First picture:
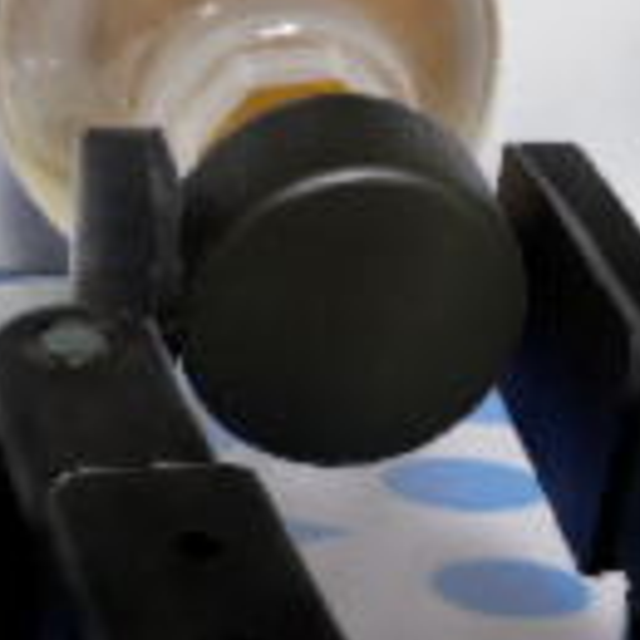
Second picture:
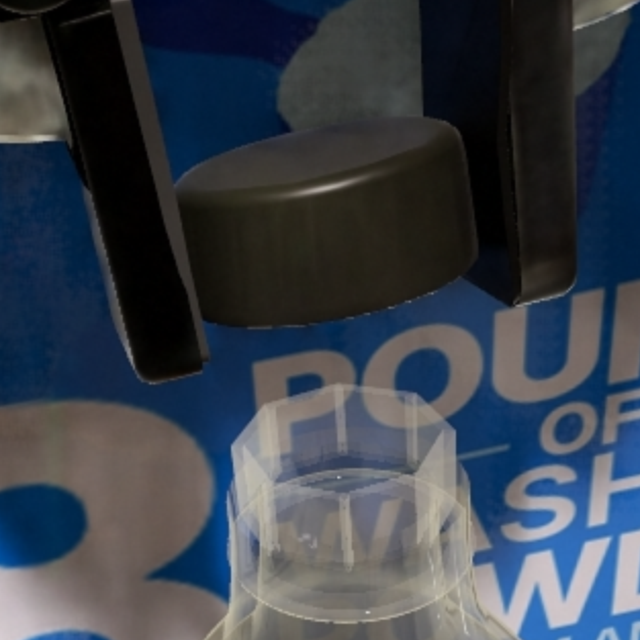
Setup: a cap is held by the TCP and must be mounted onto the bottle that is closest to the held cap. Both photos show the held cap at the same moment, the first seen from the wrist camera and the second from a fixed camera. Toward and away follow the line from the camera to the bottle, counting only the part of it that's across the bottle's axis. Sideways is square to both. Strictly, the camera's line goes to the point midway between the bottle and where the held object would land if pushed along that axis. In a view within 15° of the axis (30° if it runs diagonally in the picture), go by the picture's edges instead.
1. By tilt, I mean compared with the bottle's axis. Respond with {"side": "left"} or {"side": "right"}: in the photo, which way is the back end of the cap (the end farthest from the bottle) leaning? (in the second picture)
{"side": "left"}
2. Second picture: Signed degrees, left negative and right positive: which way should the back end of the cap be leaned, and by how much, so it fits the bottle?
+5°
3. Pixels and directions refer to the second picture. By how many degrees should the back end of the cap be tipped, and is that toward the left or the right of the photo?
5°, toward the right.
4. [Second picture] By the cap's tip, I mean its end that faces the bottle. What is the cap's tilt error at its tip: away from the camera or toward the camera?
The tip is off by 10° toward the camera.
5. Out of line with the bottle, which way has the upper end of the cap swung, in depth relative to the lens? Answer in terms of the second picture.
Away from the lens
